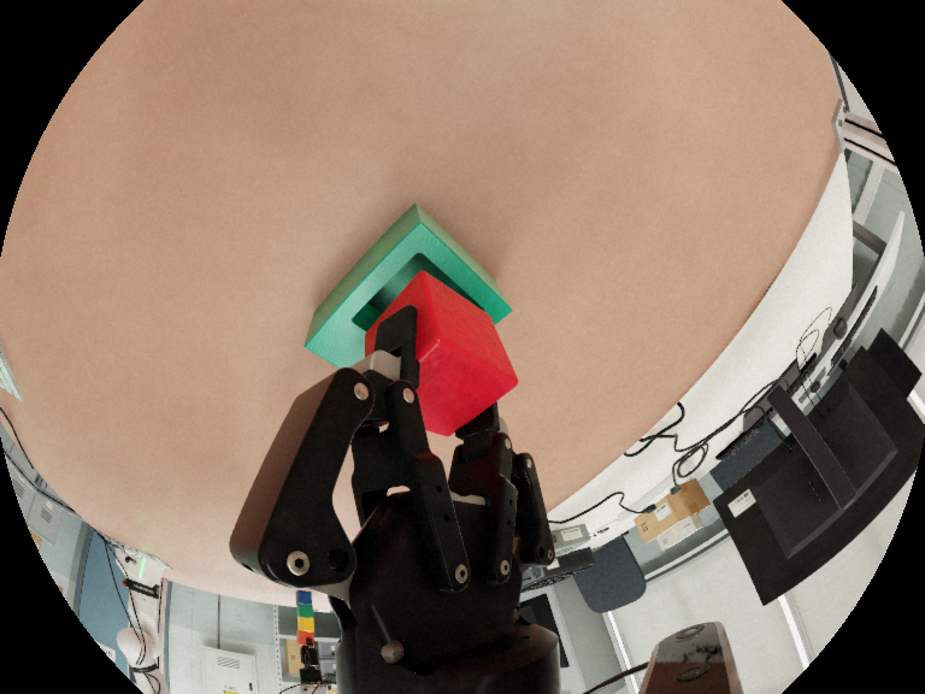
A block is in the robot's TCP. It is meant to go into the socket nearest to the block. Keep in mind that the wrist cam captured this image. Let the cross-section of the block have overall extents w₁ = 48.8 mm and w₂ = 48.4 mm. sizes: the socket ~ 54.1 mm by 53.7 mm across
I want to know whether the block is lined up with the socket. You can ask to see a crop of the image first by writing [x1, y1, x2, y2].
[330, 200, 580, 450]
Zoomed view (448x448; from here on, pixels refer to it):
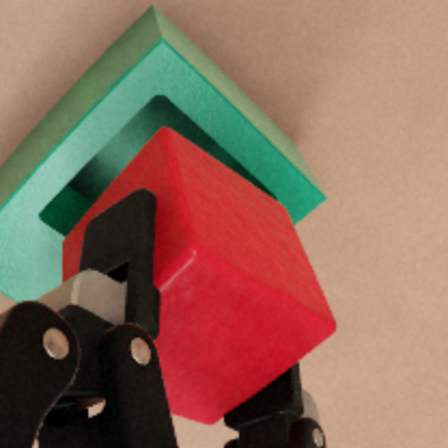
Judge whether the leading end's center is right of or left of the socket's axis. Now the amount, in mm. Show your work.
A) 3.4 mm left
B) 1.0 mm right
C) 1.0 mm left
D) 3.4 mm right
Leading end at (174, 222), socket at (160, 208)
Gap along the axis ≈ 8.1 mm
Pushed straight in, it lands at (171, 207)
Its miss has a component of 11.1 px right
Scale that way ≈ 3.29 px/mm
Offset = 11.1 / 3.29 = 3.4 mm
Answer: D
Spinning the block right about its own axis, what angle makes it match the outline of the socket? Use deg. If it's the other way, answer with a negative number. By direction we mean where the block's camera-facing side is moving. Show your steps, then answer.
Across its leading end, its midline runs from (125, 273) to (230, 166)
Matched to the socket, that would run from (119, 270) to (235, 170)
So it's rolled about 6° left
Answer: 6
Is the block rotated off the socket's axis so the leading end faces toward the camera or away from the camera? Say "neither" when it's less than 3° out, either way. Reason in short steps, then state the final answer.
If it were straight, the block would be seen about 36° from end-on
It's seen about 40° from end-on
Its rear end leans 40 - 36 = 4° away from the camera, so its leading end points toward the camera
Answer: toward
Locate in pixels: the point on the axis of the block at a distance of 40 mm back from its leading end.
(197, 326)
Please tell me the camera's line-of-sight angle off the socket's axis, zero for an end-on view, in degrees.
34°
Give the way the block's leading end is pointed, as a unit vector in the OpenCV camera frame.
[-0.21, -0.68, 0.70]
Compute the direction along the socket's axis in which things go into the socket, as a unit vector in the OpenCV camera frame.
[-0.20, -0.63, 0.75]
